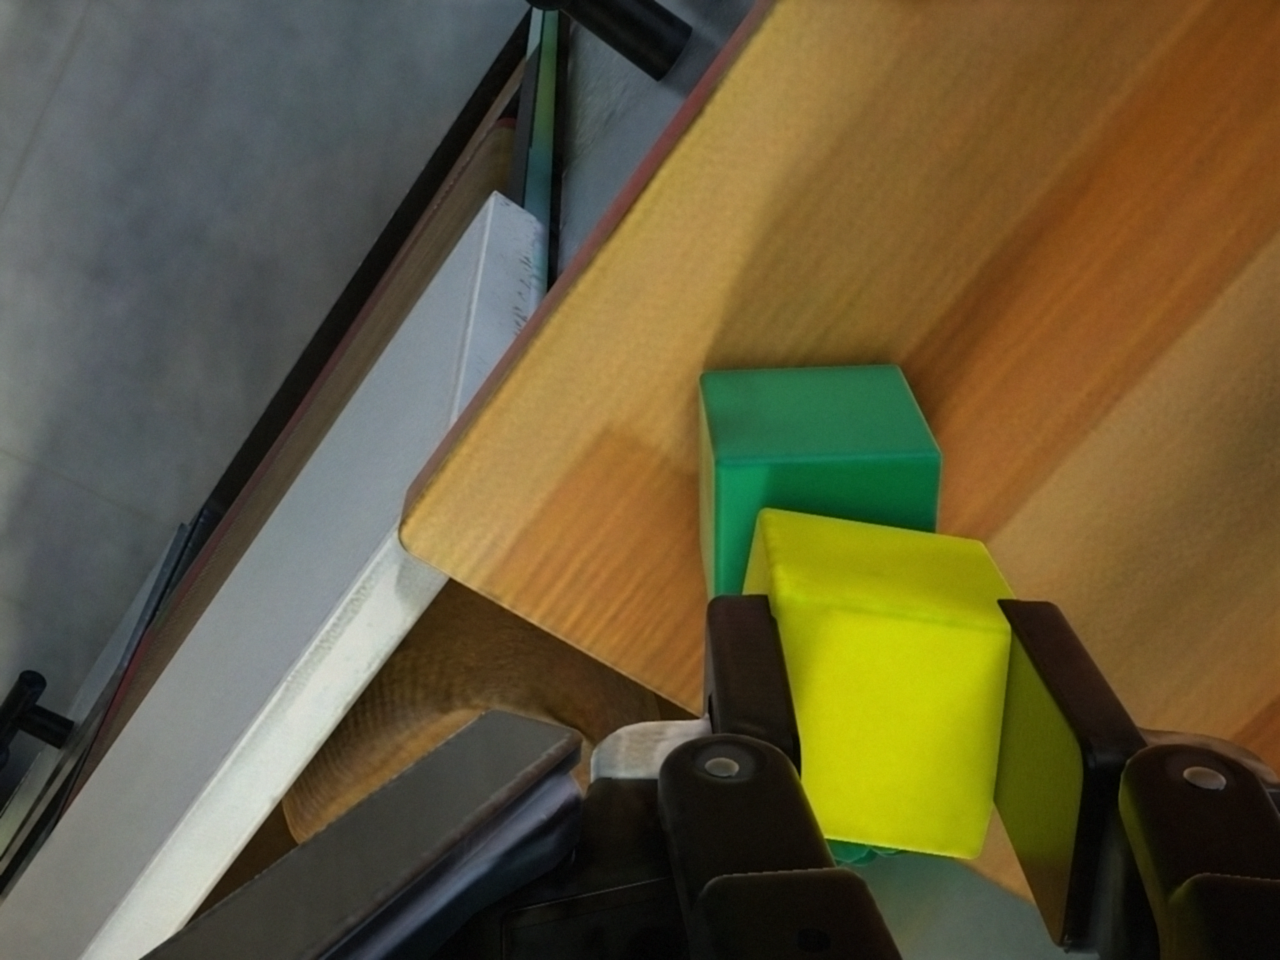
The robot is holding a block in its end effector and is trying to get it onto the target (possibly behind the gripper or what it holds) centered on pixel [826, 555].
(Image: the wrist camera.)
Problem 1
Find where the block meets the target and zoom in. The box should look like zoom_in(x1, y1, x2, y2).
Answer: zoom_in(640, 390, 1140, 890)
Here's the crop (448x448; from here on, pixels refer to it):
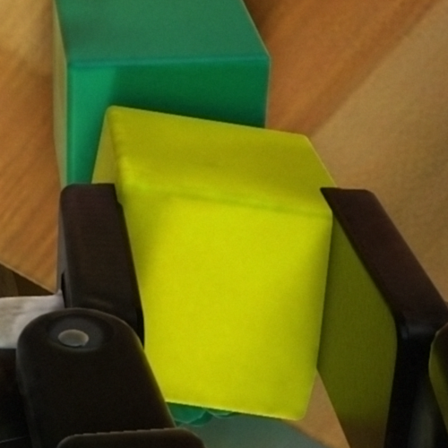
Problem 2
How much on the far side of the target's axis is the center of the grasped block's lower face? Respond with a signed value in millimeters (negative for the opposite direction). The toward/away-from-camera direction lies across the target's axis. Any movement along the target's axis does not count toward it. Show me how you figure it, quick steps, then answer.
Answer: Leading end at x=187, y=211, target at x=166, y=148
Gap along the axis ≈ 6.1 mm
Pushed straight on, it lands at x=180, y=188
Its miss has a component of 42.4 px farther from the camera
Scale that way ≈ 5.69 px/mm
Offset = 42.4 / 5.69 = 7.5 mm
=> 7.5
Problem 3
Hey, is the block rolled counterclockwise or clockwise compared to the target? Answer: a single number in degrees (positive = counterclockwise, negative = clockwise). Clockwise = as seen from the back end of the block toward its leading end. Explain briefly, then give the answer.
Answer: Across its leading end, its midline runs from x=87, y=196 to x=285, y=226
Matched to the target, that would run from x=86, y=213 to x=288, y=209
So it's rolled about 11° clockwise
=> -11
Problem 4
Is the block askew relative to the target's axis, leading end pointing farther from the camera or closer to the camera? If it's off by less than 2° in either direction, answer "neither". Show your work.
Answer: Leading end at x=187, y=211
20 mm back along its center line: x=206, y=273
If it were straight, that would be at x=212, y=295
The difference has a component of 21.2 px closer to the camera
At about 6.1 px/mm, that's 21.2 / 6.1 = 3.5 mm
Its back end leans asin(3.5 / 20) = 10° that way, so its leading end points farther from the camera
=> farther
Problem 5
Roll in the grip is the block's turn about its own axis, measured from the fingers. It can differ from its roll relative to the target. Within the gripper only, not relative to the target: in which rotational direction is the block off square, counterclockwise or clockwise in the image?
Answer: Clockwise
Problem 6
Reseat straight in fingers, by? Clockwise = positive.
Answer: -8°
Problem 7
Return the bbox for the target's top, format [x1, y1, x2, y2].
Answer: [68, 57, 272, 234]
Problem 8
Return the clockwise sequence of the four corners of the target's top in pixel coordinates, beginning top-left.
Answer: x=68, y=64, x=272, y=57, x=258, y=226, x=68, y=234
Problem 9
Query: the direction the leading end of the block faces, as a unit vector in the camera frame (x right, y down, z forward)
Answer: [0.01, -0.31, 0.95]
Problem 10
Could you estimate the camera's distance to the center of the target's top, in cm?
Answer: 19.4 cm
